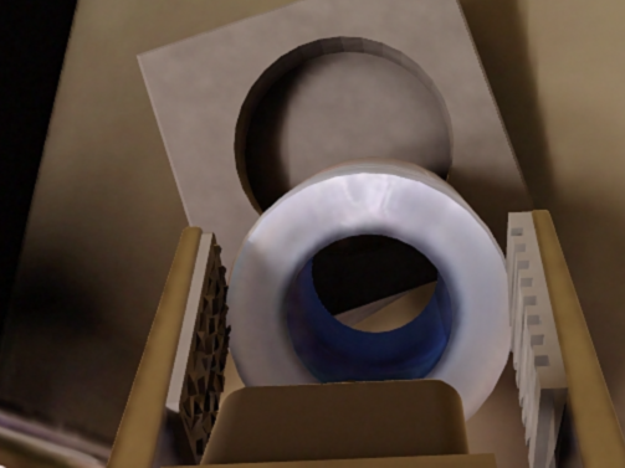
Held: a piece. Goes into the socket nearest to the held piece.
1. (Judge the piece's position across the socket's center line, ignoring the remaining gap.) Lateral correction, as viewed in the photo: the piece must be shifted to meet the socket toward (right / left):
Left

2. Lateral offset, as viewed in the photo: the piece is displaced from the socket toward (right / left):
Right

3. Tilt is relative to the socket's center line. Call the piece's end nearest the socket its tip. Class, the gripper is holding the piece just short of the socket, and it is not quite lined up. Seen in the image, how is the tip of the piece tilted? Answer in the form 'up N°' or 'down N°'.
up 10°

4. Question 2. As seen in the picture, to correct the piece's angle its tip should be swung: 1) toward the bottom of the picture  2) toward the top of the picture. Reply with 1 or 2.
1

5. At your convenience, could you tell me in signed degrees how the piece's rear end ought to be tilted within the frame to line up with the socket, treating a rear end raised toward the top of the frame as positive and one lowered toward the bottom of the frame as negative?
+10°

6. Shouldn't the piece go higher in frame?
Yes
